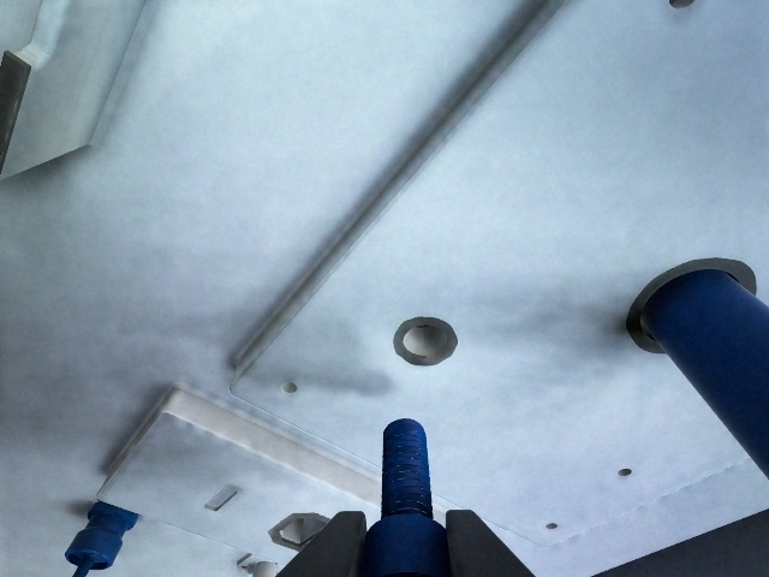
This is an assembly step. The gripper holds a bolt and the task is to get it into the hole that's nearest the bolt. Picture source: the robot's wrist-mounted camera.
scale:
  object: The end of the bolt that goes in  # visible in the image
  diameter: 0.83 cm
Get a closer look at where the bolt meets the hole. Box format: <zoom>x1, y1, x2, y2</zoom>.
<zoom>210, 167, 620, 577</zoom>
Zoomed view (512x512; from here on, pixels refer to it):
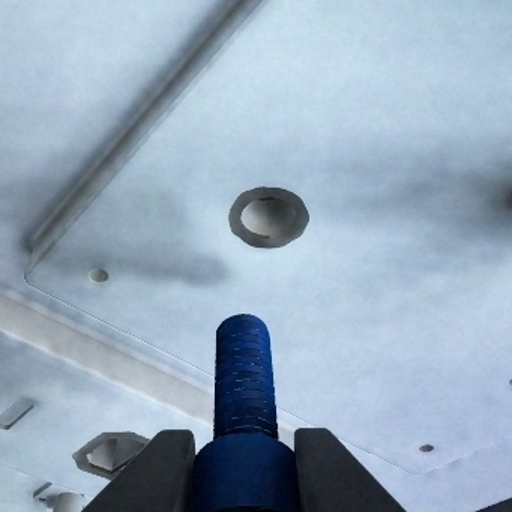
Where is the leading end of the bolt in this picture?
(242, 334)
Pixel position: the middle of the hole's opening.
(268, 218)
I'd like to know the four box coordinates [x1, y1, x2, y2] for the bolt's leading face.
[216, 314, 269, 353]
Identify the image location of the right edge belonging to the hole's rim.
(296, 217)
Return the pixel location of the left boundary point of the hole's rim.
(240, 220)
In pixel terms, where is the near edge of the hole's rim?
(267, 197)
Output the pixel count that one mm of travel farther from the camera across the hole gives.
4.8
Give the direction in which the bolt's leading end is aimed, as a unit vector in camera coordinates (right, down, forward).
[0.03, -0.44, 0.90]
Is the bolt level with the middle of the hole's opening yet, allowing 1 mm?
No
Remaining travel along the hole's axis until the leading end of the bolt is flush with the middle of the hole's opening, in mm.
11.7 mm
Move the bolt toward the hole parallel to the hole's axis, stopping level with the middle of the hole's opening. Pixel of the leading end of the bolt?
(241, 276)
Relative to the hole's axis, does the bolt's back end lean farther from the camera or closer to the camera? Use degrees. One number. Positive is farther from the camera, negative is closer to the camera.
-7.8
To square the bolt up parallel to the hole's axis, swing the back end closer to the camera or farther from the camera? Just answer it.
Farther
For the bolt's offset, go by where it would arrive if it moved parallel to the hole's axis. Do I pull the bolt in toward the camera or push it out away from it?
Pull it in toward the camera, 12.9 mm.
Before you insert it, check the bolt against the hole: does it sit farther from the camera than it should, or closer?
Farther
